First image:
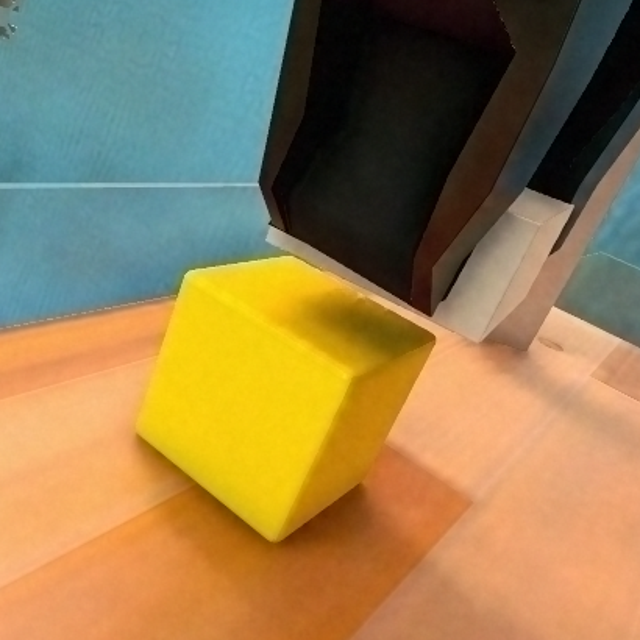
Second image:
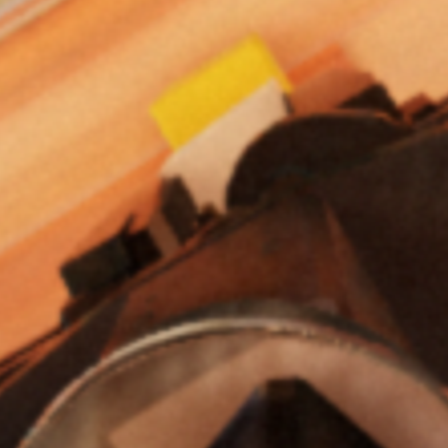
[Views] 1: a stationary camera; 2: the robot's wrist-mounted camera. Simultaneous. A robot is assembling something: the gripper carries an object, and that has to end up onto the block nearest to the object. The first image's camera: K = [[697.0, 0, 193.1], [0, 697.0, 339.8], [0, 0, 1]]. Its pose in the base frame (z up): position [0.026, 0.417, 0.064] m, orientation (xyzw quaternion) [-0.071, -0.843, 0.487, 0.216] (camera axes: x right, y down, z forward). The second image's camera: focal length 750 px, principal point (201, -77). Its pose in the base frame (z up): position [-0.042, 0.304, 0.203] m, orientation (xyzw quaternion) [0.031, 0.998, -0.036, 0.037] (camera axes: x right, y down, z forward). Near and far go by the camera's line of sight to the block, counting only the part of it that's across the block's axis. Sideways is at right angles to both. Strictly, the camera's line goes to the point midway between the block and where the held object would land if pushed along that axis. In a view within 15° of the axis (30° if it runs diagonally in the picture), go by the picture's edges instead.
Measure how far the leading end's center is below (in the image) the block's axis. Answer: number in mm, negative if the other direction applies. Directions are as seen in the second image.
6.9

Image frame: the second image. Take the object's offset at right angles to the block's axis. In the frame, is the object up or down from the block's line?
It's down from the line in the frame.

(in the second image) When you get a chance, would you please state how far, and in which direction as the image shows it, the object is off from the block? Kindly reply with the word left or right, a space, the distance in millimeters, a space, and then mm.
right 6.0 mm

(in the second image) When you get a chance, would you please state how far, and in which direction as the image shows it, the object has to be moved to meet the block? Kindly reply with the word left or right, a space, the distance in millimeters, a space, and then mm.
left 6.0 mm

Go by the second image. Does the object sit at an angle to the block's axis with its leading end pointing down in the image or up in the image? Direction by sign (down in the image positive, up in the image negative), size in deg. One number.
0

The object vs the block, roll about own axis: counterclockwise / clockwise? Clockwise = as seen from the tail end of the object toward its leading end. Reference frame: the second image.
Counterclockwise

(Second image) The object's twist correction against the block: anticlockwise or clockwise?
The twist correction is clockwise.

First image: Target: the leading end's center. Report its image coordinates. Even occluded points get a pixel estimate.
(401, 271)

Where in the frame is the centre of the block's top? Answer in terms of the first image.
(317, 303)

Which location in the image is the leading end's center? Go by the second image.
(262, 171)

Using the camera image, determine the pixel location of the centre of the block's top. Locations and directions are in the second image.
(235, 129)

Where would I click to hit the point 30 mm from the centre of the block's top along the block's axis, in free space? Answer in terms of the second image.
(230, 162)

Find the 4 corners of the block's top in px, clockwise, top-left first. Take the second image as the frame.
(146, 108), (255, 38), (327, 151), (215, 221)

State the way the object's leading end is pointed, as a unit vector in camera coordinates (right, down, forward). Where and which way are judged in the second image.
[0.10, 0.08, 0.99]

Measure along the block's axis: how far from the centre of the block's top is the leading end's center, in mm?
9.6 mm

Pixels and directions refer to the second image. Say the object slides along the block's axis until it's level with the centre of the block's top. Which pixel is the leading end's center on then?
(262, 160)

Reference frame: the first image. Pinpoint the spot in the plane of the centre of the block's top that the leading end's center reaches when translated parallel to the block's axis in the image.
(373, 331)
